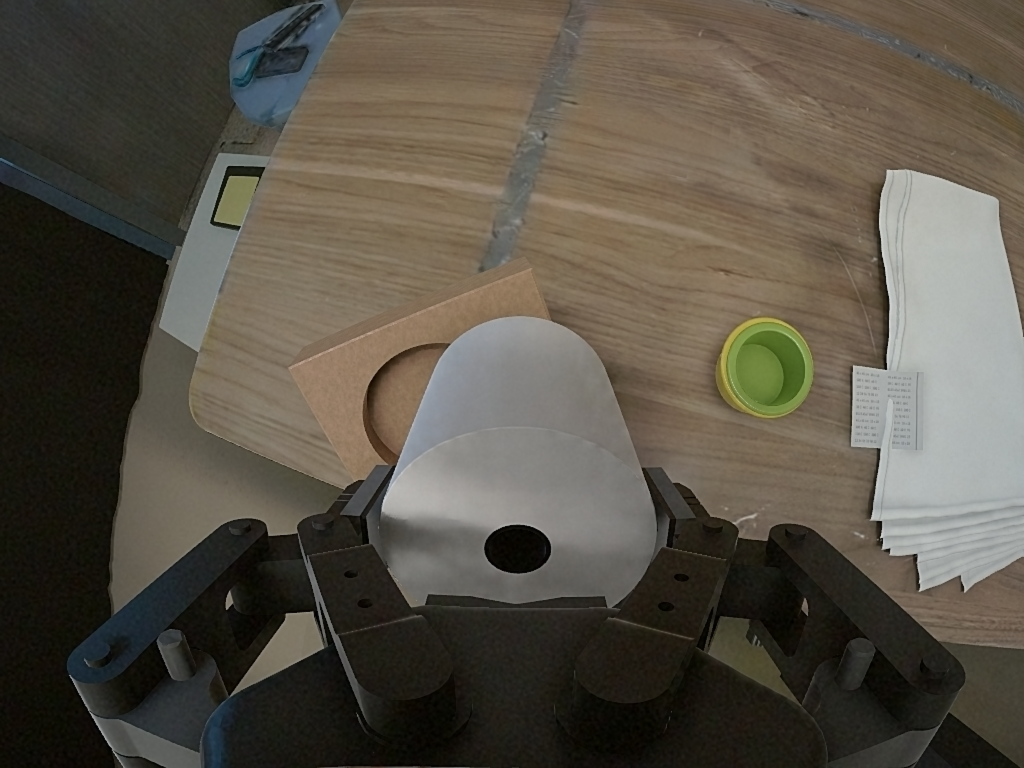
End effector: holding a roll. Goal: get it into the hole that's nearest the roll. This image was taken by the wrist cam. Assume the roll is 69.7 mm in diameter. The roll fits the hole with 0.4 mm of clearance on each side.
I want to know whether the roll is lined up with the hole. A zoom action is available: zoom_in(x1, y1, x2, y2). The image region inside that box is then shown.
zoom_in(310, 170, 790, 650)
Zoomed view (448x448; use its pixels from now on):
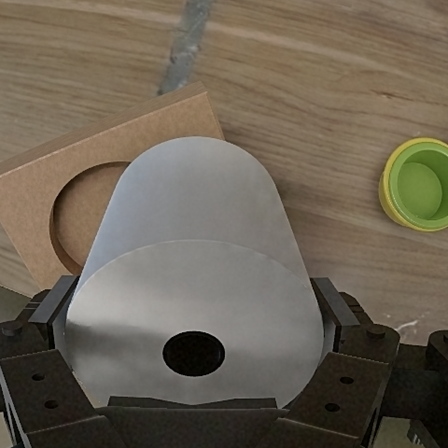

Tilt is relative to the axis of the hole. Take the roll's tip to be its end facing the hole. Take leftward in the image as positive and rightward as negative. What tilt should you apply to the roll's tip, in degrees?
6.7°

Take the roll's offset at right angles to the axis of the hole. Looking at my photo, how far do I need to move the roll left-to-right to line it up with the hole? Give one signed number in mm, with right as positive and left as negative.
-32 mm

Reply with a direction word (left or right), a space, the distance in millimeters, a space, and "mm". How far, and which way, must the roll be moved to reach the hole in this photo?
left 32 mm

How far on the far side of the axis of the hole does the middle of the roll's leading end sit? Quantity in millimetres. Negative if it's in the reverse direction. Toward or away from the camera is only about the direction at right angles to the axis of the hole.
-18

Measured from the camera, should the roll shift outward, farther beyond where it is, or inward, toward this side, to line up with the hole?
Outward
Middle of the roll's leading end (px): (195, 218)
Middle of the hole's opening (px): (122, 231)
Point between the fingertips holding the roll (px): (194, 305)
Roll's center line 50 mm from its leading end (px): (194, 289)
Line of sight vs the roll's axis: 26.5°
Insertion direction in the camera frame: [-0.10, -0.41, 0.91]
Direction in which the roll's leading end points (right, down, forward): [0.02, -0.41, 0.91]
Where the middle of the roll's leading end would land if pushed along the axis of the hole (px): (189, 191)
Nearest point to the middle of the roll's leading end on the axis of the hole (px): (120, 262)
